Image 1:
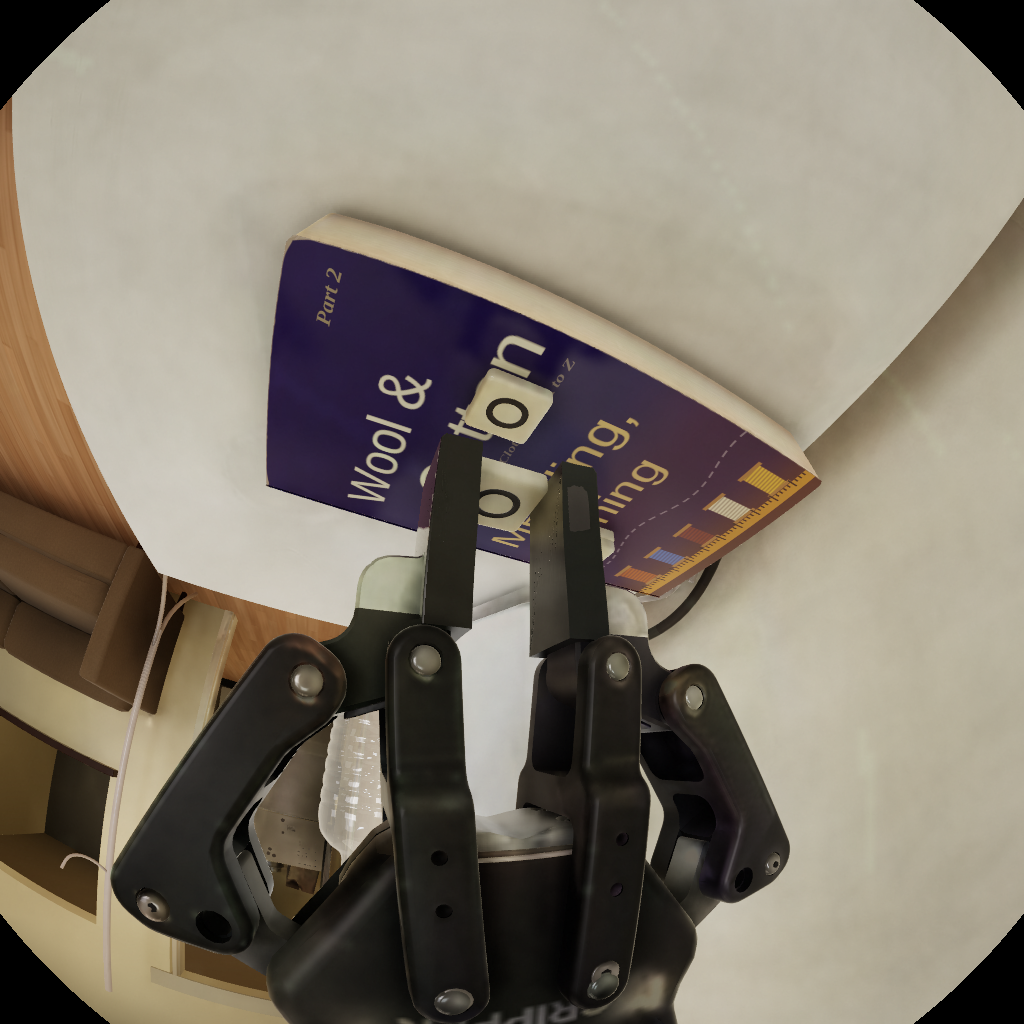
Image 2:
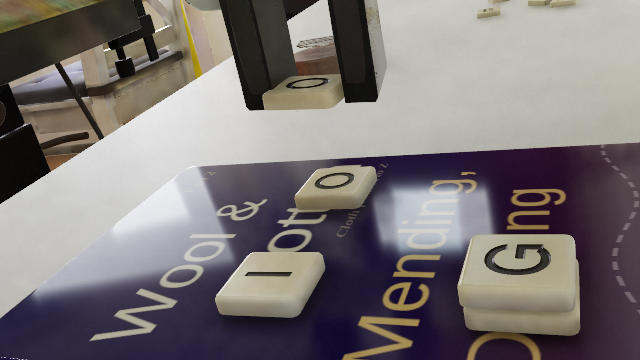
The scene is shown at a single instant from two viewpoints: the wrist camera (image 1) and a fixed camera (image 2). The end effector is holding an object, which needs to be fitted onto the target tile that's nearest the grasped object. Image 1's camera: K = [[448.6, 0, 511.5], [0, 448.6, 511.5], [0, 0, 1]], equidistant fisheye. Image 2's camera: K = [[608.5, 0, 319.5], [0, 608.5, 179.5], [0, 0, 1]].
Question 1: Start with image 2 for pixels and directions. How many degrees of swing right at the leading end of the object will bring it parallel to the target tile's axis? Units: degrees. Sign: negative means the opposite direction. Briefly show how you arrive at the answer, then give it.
Leading end at [310, 99]
10 mm back along its center line: [305, 61]
If it were straight, that would be at [302, 62]
The difference has a component of 3.0 px right
At about 3.87 px/mm, that's 3.0 / 3.87 = 0.8 mm
Its rear end leans asin(0.8 / 10) = 5° that way, so its leading end points left
Final answer: 5

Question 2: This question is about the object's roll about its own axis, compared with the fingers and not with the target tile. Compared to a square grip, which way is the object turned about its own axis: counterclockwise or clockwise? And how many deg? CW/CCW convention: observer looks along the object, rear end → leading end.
Clockwise, 5°

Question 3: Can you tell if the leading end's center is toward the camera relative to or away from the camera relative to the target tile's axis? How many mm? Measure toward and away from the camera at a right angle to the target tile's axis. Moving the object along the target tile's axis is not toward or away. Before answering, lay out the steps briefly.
Image 2: leading end at [310, 99], target tile at [335, 180]
Image 1: leading end at [495, 490], target tile at [507, 413]
Let g be the gap along the axis, d the offset away from image 2's camera, and s the offset to the right in image 2
s ≈ -1.8 mm
In image 2 it looks 22.3 mm out along the axis: 0.92 g + 0.39 d = 22.3
In image 1 it looks 18.5 mm out along the axis: 0.65 g - 0.76 d - 0.03 s = 18.5
Solving: g = 25.3 mm, d = -2.6 mm
Final answer: Toward, 2.6 mm
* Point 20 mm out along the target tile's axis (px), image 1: [504, 466]
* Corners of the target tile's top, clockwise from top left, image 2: [315, 167], [376, 164], [356, 194], [291, 196]
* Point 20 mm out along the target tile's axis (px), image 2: [320, 114]
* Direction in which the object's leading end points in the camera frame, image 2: [0.13, 0.92, 0.37]
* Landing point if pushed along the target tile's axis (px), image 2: [329, 185]
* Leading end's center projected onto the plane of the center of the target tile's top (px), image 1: [500, 420]

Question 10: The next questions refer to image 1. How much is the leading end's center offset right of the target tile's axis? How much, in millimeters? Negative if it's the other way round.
-1.7

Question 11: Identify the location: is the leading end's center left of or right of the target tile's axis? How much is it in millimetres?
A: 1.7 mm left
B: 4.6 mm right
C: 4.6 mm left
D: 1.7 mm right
A
